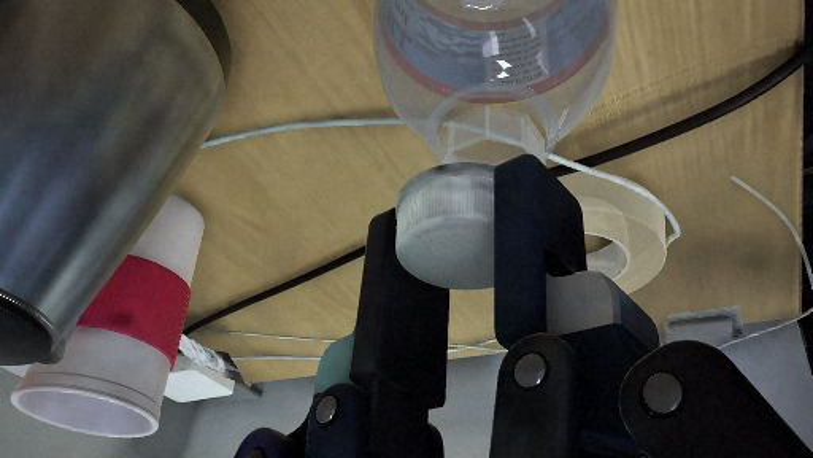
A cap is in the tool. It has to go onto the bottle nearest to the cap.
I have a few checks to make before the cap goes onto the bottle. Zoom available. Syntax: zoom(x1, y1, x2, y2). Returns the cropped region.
zoom(290, 0, 580, 290)
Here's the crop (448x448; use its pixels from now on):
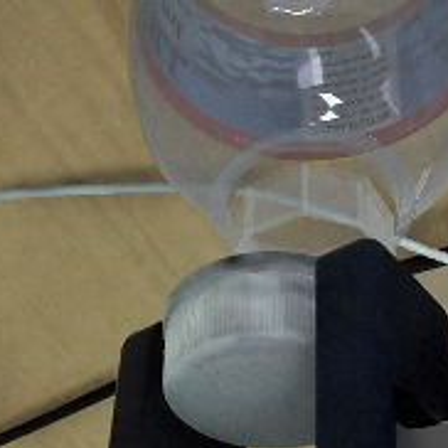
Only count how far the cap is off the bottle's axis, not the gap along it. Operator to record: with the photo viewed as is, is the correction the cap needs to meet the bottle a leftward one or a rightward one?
Rightward
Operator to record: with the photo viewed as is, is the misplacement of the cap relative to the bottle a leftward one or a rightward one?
Leftward
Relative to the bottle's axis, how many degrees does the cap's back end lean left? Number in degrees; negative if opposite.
-1
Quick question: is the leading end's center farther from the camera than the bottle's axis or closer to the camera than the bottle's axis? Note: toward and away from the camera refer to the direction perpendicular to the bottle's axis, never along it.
Closer
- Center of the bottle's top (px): [310, 266]
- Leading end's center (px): [272, 320]
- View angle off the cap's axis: 53°
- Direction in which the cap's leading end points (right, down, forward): [0.07, -0.82, 0.56]
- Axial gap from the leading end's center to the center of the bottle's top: 12 mm
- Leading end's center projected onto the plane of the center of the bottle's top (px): [274, 250]
